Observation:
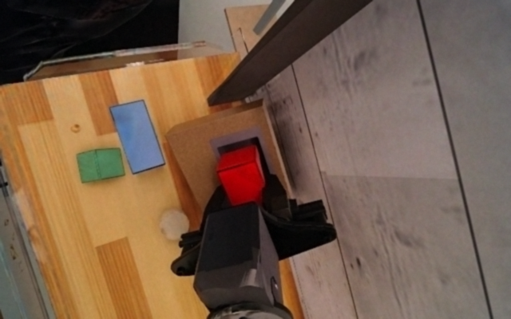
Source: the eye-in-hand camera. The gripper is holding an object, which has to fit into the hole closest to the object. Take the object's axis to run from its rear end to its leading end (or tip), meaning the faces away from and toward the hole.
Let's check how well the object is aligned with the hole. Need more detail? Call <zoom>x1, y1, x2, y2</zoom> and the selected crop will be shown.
<zoom>150, 110, 300, 260</zoom>
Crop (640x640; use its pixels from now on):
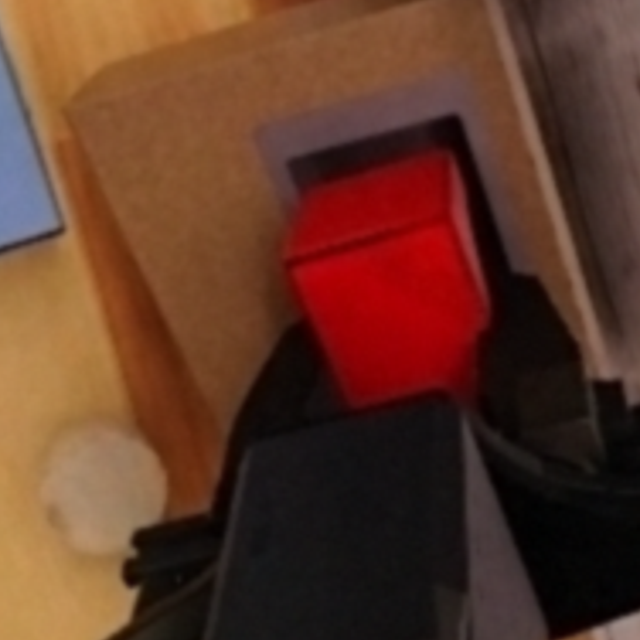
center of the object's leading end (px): [427, 305]
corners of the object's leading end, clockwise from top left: [301, 191], [449, 145], [541, 410], [407, 447]
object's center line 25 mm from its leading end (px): [423, 374]
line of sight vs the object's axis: 29°
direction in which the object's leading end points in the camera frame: [0.00, -0.40, 0.92]
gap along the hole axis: 2.6 mm
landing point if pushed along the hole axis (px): [428, 298]
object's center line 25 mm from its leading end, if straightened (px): [416, 379]
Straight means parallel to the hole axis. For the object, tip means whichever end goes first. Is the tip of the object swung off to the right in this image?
No.
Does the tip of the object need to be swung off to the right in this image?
Yes.
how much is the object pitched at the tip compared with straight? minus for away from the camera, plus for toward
-3°
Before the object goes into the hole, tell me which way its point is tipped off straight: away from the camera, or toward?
Away
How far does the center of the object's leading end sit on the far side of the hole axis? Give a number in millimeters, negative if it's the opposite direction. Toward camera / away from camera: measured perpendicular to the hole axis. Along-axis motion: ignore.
+3.0
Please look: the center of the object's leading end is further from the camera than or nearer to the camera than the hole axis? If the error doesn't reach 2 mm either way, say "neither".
further
